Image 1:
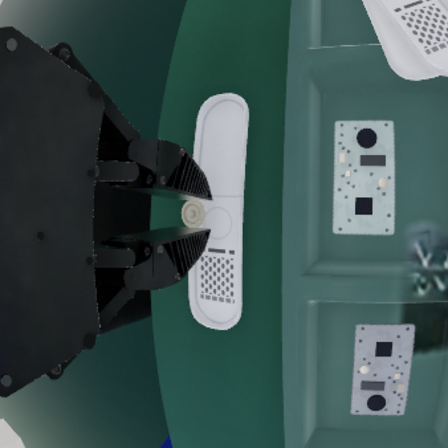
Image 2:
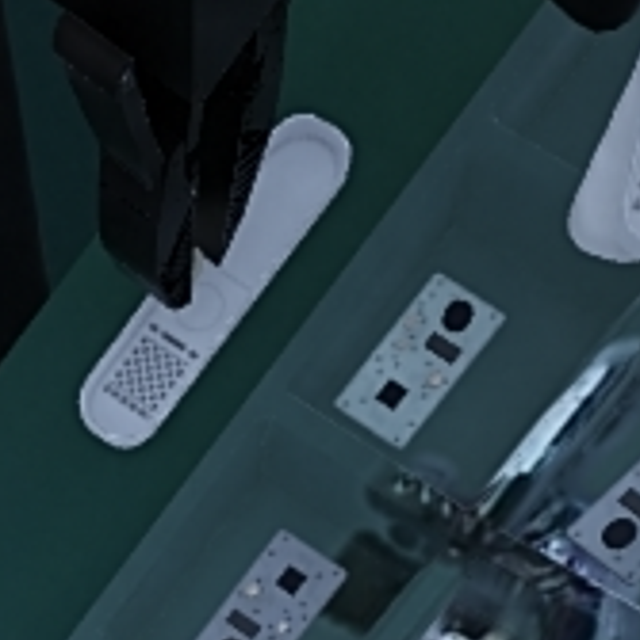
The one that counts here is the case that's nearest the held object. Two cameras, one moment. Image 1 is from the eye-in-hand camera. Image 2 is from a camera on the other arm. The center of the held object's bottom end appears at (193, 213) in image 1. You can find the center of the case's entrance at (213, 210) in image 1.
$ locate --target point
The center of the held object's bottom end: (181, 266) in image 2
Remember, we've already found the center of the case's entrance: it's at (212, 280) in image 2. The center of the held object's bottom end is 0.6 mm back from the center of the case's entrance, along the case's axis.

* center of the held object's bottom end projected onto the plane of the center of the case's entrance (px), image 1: (194, 213)
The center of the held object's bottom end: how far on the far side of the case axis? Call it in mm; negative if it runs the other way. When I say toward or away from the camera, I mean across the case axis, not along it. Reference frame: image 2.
6.1
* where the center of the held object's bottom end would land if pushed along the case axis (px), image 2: (181, 267)
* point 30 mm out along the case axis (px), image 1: (186, 207)
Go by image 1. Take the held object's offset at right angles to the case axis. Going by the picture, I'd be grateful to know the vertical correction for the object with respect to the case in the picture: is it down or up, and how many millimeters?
Up, 3.2 mm
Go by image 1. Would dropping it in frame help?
No
